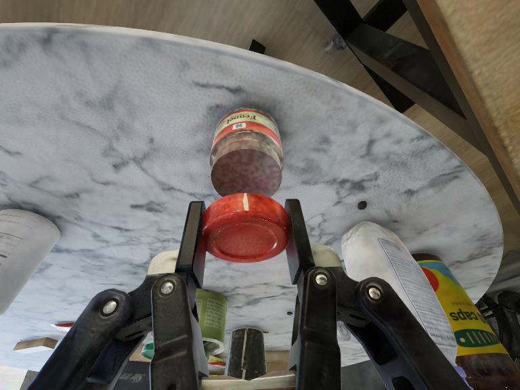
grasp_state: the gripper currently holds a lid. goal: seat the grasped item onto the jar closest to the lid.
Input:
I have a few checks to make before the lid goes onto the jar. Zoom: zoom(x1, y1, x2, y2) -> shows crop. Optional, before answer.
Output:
zoom(160, 130, 320, 290)
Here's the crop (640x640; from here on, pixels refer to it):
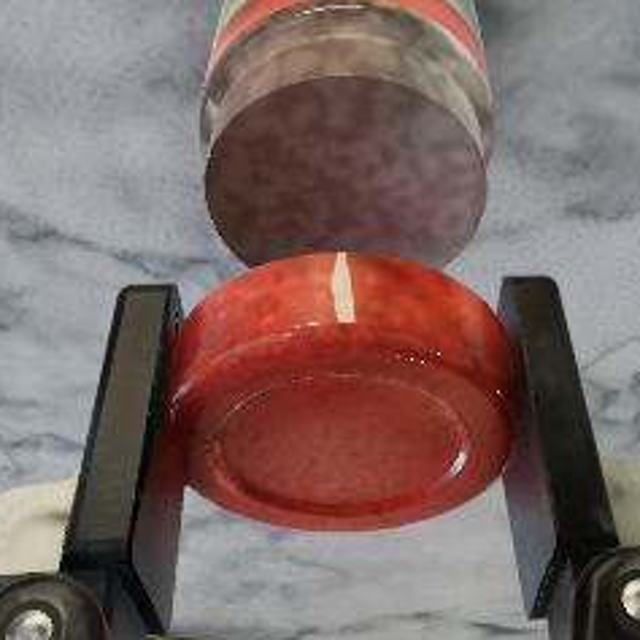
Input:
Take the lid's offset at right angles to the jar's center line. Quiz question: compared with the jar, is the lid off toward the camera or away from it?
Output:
Away from it
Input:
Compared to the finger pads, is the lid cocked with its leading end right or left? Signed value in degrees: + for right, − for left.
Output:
1
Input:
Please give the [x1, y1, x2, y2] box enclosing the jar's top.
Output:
[202, 75, 487, 297]
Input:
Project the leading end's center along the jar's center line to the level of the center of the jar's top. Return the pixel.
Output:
[344, 256]
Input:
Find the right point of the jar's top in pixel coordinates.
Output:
[488, 200]
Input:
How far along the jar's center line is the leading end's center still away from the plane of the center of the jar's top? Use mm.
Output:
21.4 mm
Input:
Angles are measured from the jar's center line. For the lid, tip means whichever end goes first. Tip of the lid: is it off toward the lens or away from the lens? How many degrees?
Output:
Toward the lens, 3°
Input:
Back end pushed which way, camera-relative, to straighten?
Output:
Toward the camera.
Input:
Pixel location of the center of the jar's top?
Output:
[346, 199]
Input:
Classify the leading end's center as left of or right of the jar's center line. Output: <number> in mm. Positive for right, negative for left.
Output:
-0.2
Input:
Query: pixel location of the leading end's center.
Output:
[343, 367]
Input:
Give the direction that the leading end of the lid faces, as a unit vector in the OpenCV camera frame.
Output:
[-0.04, -0.73, 0.69]
